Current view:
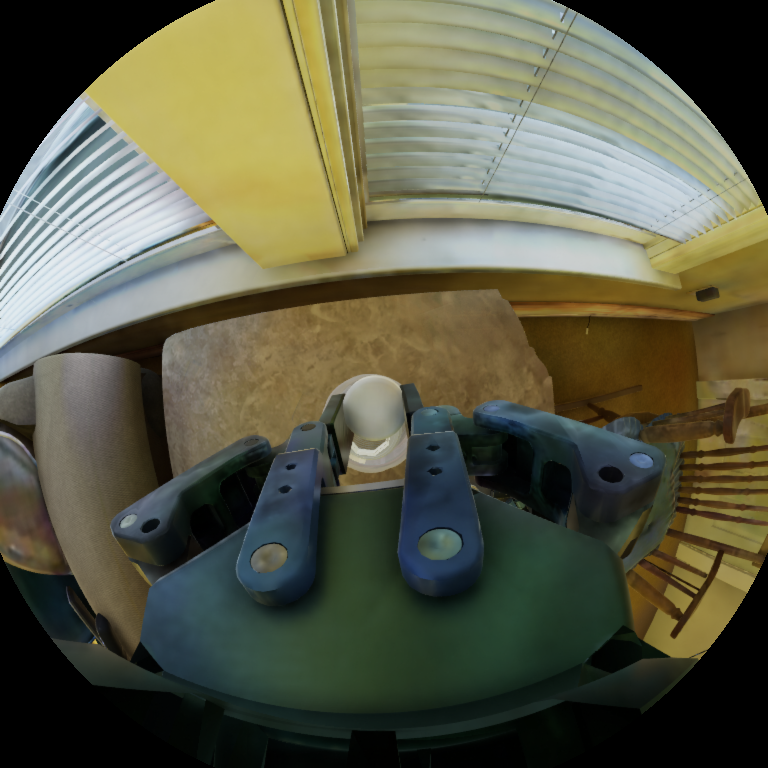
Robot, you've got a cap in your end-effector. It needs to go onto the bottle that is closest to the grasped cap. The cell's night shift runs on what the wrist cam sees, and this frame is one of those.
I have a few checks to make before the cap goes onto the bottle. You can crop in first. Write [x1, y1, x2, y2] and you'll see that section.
[320, 330, 500, 510]
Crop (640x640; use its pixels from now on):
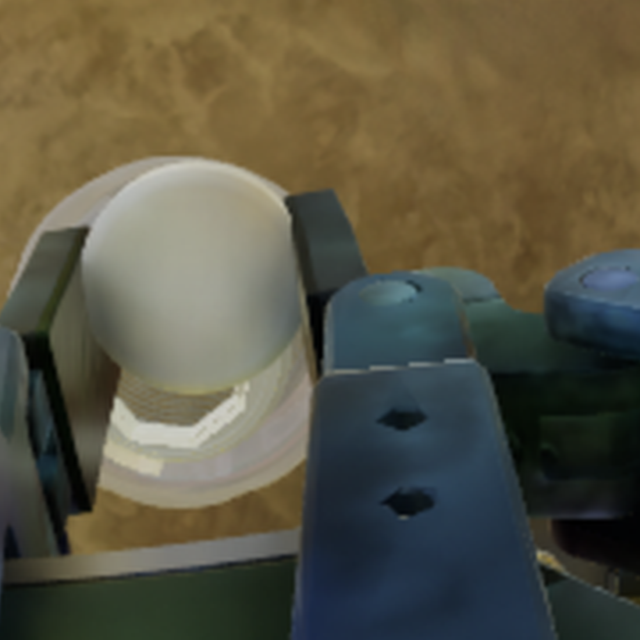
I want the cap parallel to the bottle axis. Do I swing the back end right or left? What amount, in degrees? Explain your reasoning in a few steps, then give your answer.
Leading end at (196, 270)
10 mm back along its center line: (193, 284)
If it were straight, that would be at (195, 275)
The difference has a component of 1.9 px left
At about 8.45 px/mm, that's 1.9 / 8.45 = 0.2 mm
Its back end leans asin(0.2 / 10) = 1° that way, so its leading end points right
Answer: right, 1 degree
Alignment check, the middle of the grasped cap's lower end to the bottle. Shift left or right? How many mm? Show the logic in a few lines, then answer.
Leading end at (196, 270), bottle at (169, 369)
Gap along the axis ≈ 6.1 mm
Pushed straight on, it lands at (197, 268)
Its miss has a component of 27.8 px right
Scale that way ≈ 7.44 px/mm
Offset = 27.8 / 7.44 = 3.7 mm
Answer: left, 3.7 mm
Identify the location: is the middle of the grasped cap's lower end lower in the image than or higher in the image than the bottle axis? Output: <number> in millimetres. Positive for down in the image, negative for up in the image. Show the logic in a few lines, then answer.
Leading end at (196, 270), bottle at (169, 369)
Gap along the axis ≈ 6.1 mm
Pushed straight on, it lands at (197, 268)
Its miss has a component of 101.0 px up in the image
Scale that way ≈ 7.39 px/mm
Offset = 101.0 / 7.39 = 13.7 mm
Answer: -13.7
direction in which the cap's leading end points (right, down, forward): [0.00, -0.09, 1.00]
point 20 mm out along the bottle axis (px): (163, 394)
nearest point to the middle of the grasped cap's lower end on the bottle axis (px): (167, 376)
